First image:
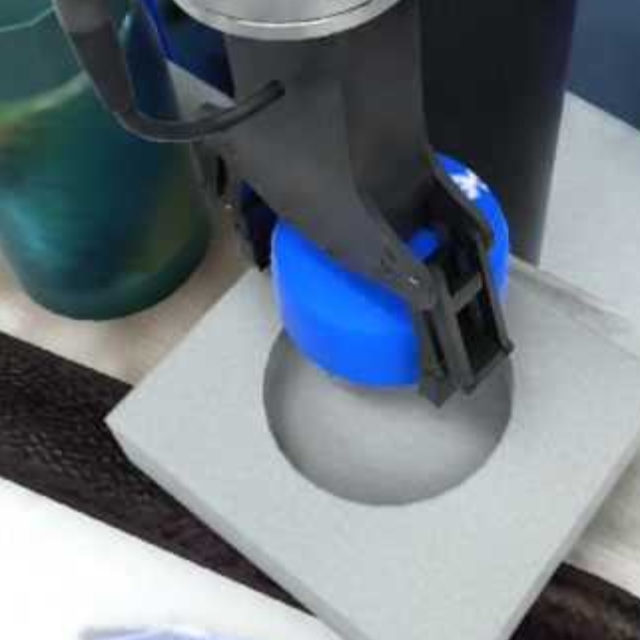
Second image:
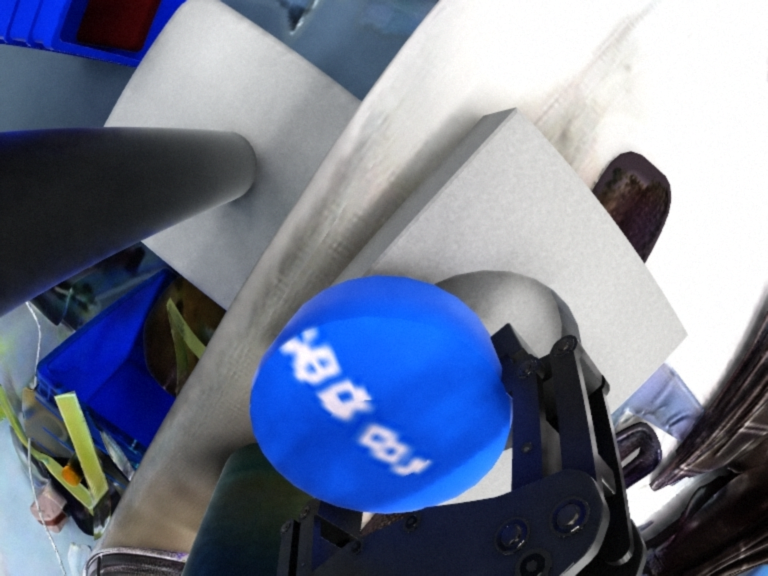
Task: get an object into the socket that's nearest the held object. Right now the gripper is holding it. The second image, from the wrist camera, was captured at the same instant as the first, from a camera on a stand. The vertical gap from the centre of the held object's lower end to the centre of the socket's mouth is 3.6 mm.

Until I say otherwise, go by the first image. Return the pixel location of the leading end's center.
[390, 284]

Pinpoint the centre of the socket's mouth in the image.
[388, 382]

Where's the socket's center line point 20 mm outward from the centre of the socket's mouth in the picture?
[385, 353]

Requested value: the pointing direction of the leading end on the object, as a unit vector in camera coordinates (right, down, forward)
[0.02, 0.63, 0.78]

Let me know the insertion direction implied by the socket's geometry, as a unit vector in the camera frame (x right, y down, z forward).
[0.02, 0.57, 0.82]

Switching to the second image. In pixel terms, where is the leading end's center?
[385, 382]

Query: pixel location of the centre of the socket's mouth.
[479, 379]

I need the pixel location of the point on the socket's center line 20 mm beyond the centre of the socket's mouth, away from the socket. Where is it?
[493, 415]

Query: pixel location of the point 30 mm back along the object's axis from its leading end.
[378, 445]

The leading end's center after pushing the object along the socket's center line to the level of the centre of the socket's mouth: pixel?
[384, 376]

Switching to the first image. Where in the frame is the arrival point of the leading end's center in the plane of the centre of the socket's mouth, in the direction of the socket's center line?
[390, 290]

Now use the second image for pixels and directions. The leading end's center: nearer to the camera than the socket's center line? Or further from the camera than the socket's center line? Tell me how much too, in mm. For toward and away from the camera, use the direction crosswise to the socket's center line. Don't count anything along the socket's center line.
Nearer, 10 mm

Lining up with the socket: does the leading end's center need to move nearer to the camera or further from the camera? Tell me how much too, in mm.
Further, 10 mm

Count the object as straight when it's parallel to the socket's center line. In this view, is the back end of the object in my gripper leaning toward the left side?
Yes

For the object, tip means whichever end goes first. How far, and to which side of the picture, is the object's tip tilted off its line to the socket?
4° to the right

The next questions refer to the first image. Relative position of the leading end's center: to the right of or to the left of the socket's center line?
Right
